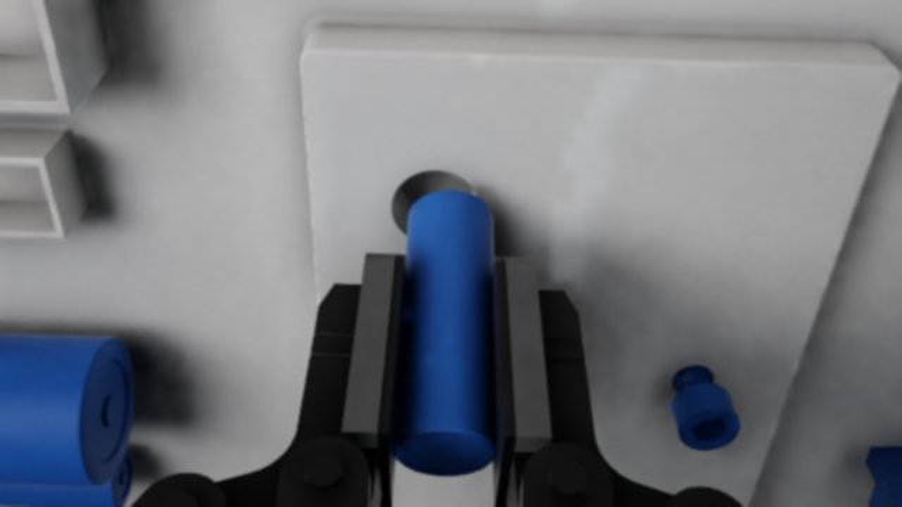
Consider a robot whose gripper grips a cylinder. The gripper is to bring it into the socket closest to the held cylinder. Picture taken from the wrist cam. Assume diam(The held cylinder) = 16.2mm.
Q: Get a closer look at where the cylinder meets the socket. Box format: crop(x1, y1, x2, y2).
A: crop(270, 37, 740, 507)
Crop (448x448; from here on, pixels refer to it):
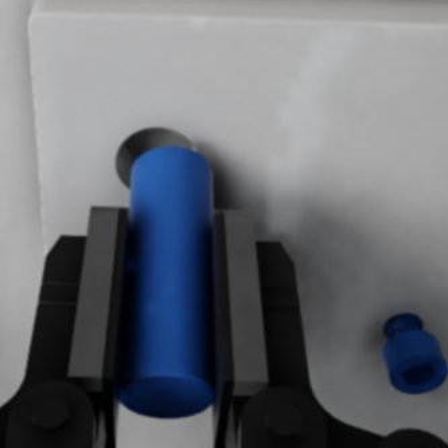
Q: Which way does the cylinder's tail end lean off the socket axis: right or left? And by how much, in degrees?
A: Left, 1 degree
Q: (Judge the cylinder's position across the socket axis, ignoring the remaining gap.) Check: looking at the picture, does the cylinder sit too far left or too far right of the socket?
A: Too far right
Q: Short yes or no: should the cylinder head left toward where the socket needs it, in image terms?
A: Yes
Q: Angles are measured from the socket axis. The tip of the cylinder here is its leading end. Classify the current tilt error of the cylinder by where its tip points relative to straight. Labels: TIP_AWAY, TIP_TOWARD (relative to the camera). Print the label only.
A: TIP_TOWARD
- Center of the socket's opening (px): (157, 164)
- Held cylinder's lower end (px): (172, 172)
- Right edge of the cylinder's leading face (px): (212, 173)
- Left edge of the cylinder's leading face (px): (131, 171)
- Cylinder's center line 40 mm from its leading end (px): (167, 348)
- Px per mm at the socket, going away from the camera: 4.2
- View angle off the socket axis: 32 degrees
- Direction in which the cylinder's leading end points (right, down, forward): [0.02, -0.77, 0.63]
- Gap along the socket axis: 3.0 mm
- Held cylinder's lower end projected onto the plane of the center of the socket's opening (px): (172, 164)
